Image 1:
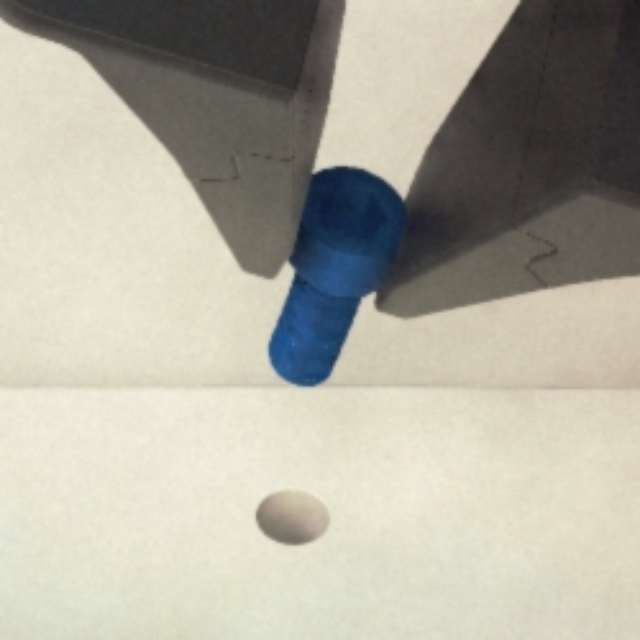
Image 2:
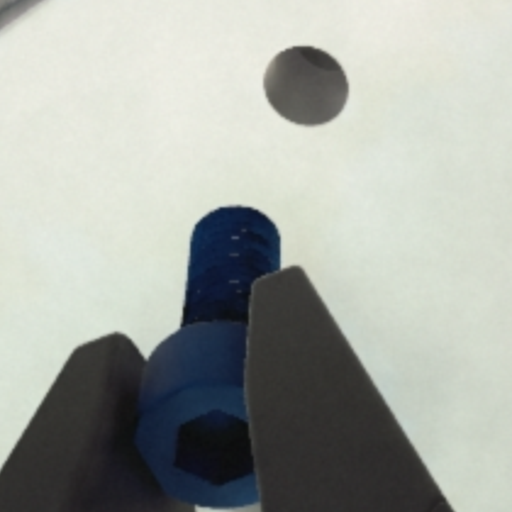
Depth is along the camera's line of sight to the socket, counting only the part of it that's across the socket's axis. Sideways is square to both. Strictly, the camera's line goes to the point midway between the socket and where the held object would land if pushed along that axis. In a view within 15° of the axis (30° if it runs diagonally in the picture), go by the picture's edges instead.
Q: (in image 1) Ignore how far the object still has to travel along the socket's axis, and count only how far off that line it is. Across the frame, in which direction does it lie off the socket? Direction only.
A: left
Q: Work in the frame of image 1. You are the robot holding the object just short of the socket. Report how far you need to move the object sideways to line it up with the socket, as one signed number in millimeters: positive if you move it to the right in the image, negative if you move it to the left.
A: +1 mm
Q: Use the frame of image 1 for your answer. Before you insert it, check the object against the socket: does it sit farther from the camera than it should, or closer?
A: Closer
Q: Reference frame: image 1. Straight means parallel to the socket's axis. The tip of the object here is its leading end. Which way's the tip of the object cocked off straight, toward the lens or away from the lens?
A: Away
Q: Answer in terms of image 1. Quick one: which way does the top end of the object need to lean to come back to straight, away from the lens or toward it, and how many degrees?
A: Away from the lens, 8°
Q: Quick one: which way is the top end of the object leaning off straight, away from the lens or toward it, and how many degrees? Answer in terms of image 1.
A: Toward the lens, 8°
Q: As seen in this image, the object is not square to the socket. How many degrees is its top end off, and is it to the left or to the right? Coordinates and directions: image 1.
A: 9 degrees, to the right
